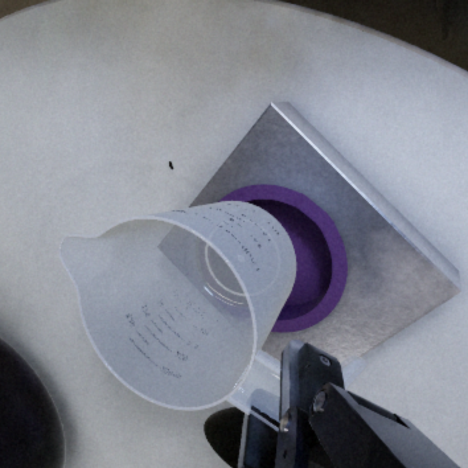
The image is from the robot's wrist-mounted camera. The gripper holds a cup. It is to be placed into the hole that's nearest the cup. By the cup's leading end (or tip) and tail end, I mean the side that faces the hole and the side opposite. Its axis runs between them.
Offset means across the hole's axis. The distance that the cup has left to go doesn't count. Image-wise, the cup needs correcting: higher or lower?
Lower
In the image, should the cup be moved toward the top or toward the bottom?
Bottom
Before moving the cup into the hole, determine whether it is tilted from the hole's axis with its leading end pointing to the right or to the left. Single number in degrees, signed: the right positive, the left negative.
-1
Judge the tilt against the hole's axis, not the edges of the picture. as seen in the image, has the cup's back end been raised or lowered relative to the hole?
it's been raised.
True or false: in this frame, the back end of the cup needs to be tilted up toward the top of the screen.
False
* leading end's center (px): [241, 257]
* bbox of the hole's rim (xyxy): [210, 199, 332, 320]
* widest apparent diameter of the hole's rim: 129 px
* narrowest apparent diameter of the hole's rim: 113 px
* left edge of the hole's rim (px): [210, 253]
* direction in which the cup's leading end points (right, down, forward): [0.39, -0.27, 0.88]
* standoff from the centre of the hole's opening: 5.7 mm
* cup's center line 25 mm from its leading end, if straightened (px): [222, 273]
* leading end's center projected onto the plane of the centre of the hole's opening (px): [245, 254]
